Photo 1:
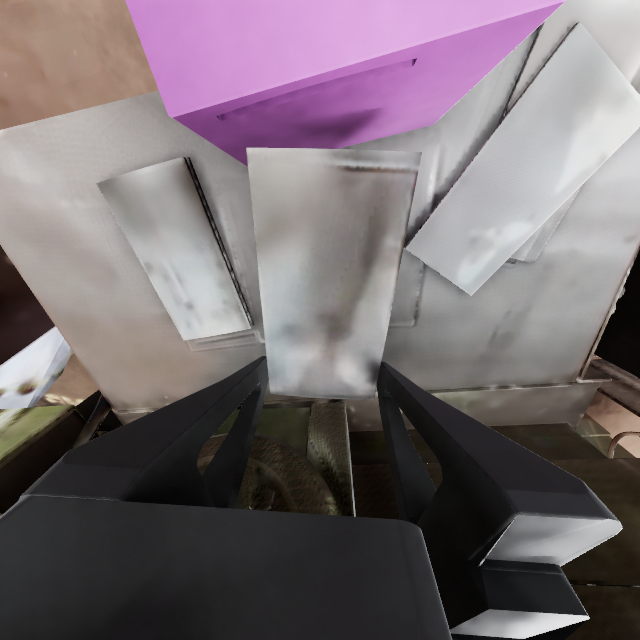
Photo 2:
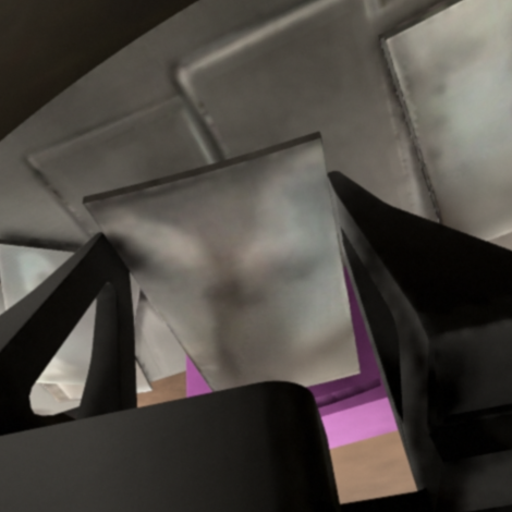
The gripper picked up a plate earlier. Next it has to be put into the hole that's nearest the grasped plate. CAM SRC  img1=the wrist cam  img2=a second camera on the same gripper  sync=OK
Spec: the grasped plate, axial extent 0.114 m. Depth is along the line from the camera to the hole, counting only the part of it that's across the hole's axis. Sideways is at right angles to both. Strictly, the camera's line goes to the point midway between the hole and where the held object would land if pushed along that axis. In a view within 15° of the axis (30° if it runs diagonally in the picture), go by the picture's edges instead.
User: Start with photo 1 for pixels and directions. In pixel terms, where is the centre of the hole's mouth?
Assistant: (311, 90)
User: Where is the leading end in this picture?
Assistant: (333, 150)
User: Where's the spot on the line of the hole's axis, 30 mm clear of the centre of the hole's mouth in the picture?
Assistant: (328, 201)
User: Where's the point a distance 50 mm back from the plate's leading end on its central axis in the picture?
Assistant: (326, 289)
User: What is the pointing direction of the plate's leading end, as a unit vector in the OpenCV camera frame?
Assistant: [0.03, -0.90, -0.44]
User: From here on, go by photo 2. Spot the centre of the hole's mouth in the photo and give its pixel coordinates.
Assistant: (312, 404)
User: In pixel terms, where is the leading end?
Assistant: (288, 386)
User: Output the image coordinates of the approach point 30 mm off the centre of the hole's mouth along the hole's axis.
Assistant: (284, 376)
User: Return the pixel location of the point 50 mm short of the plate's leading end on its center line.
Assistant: (260, 319)
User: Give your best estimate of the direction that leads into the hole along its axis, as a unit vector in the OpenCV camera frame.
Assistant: [0.45, 0.50, 0.74]
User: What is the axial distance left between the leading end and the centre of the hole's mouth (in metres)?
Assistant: 0.0148 m
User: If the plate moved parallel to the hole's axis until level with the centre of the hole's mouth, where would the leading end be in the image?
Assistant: (301, 399)
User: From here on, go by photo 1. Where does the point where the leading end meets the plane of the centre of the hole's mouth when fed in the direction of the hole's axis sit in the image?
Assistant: (325, 93)
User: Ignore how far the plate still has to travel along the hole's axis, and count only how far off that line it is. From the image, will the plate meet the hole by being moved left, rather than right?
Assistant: Yes
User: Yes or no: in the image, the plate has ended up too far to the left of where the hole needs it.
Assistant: No
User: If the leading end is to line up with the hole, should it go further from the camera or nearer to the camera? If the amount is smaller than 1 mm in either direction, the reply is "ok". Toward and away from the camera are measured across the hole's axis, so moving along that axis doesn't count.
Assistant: nearer
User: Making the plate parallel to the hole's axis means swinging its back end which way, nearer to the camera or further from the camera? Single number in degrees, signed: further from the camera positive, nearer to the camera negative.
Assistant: 0
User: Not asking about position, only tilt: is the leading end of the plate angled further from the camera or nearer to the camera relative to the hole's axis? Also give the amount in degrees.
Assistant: 0 deg
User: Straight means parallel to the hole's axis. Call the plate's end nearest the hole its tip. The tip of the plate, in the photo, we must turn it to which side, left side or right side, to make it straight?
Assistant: left
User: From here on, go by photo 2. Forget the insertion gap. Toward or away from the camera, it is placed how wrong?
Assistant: Too far away from the camera
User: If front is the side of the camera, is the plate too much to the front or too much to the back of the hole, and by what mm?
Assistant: Too much to the back, 5.6 mm.
